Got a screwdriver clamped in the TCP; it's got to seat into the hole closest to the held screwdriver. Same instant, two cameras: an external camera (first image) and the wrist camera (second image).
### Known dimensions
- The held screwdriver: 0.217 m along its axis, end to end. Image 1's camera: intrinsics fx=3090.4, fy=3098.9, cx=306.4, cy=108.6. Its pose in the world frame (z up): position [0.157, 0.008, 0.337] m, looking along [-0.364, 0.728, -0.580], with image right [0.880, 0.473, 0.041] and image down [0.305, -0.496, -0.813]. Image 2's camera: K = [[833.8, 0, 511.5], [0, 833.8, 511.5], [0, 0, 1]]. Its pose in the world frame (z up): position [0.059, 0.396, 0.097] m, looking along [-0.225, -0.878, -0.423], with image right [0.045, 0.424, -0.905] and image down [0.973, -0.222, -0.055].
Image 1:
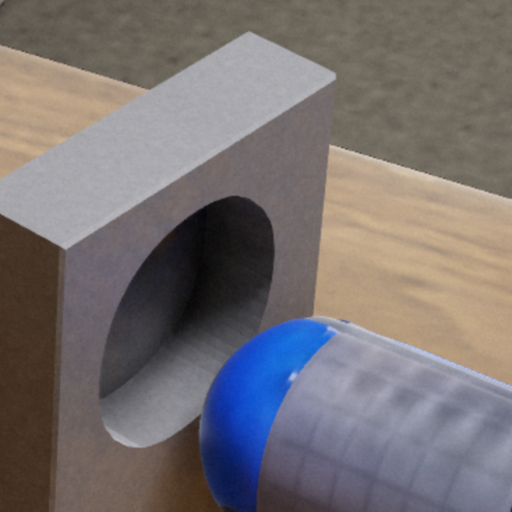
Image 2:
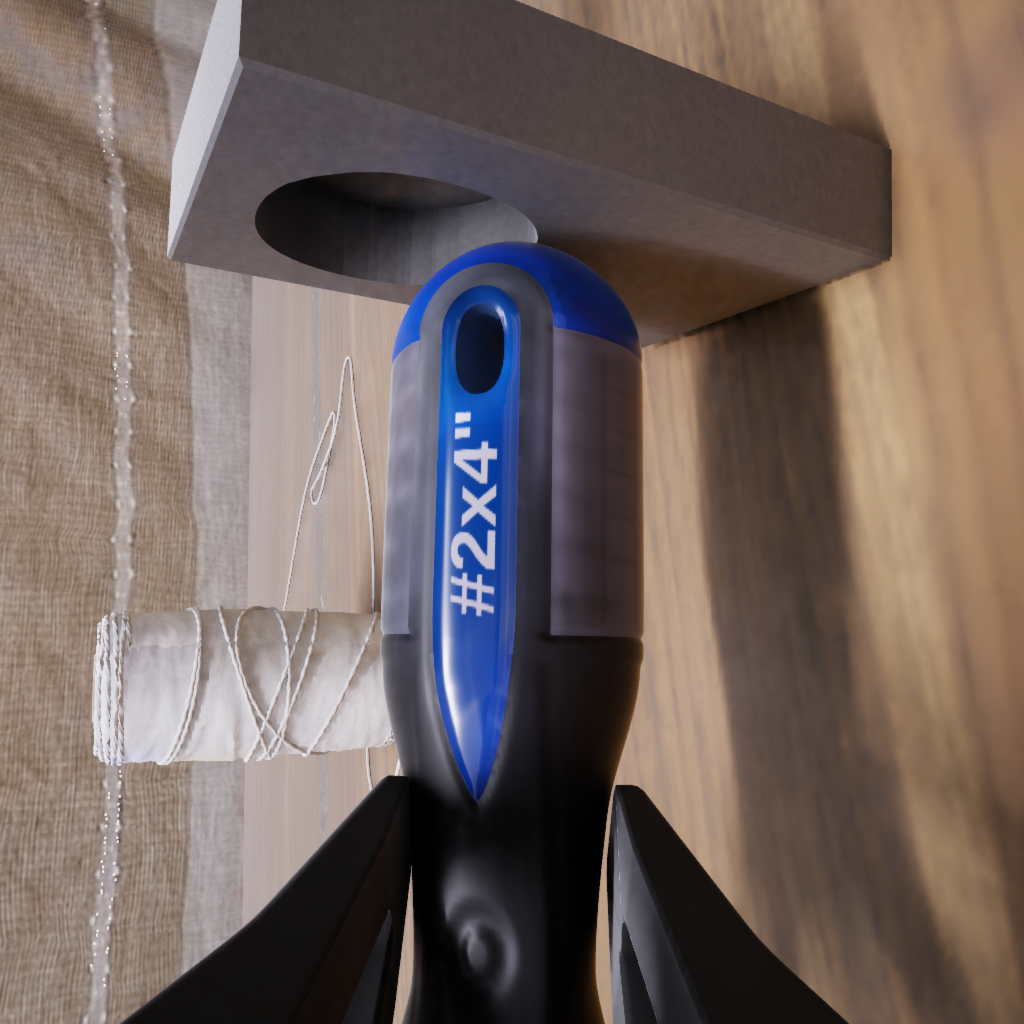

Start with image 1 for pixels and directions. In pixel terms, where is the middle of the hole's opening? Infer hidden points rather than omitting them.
(189, 322)

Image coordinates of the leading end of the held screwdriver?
(223, 397)

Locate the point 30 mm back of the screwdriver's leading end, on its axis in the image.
(404, 473)

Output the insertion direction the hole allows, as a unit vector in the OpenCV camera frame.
[-0.79, -0.39, 0.48]

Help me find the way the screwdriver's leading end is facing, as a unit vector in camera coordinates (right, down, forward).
[-0.84, -0.31, 0.44]

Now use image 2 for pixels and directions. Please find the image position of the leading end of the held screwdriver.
(517, 260)

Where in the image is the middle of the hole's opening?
(397, 237)

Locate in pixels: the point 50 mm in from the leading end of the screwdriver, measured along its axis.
(510, 619)

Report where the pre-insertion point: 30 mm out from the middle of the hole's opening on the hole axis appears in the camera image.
(389, 452)

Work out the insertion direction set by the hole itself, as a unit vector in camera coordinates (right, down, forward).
[0.03, -1.00, 0.07]

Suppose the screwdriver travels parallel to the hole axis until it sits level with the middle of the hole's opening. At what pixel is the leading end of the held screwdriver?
(518, 246)

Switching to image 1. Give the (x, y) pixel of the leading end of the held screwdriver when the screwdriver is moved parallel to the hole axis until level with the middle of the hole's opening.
(211, 390)

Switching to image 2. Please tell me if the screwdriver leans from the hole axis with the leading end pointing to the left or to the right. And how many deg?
0.0°

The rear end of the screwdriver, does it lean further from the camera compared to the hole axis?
No

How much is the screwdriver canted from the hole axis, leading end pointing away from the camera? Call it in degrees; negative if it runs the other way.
6.0

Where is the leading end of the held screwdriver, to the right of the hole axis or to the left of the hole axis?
Right
